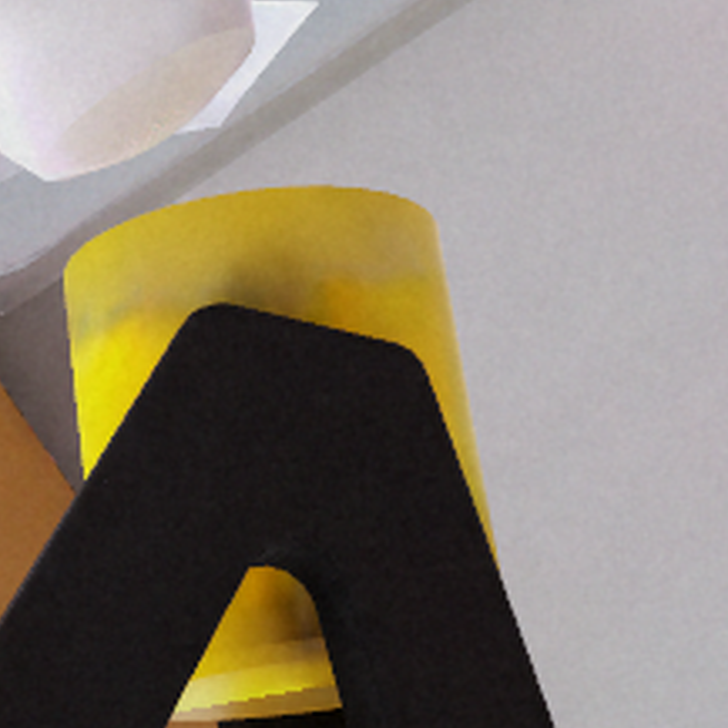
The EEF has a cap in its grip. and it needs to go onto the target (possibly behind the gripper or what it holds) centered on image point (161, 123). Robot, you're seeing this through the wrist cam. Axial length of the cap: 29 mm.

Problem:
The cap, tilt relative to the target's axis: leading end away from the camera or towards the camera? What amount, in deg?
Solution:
12° away
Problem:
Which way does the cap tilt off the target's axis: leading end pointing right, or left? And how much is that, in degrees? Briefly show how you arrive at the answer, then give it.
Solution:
Leading end at (250, 259)
20 mm back along its center line: (291, 547)
If it were straight, that would be at (417, 506)
The difference has a component of 125.1 px left
At about 15.24 px/mm, that's 125.1 / 15.24 = 8.2 mm
Its rear end leans asin(8.2 / 20) = 24° that way, so its leading end points right
Answer: 24° right
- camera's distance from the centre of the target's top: 14.2 cm
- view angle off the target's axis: 76°
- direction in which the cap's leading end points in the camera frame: [-0.11, -0.92, 0.37]
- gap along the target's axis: 11.5 mm
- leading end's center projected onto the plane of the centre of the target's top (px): (159, 123)
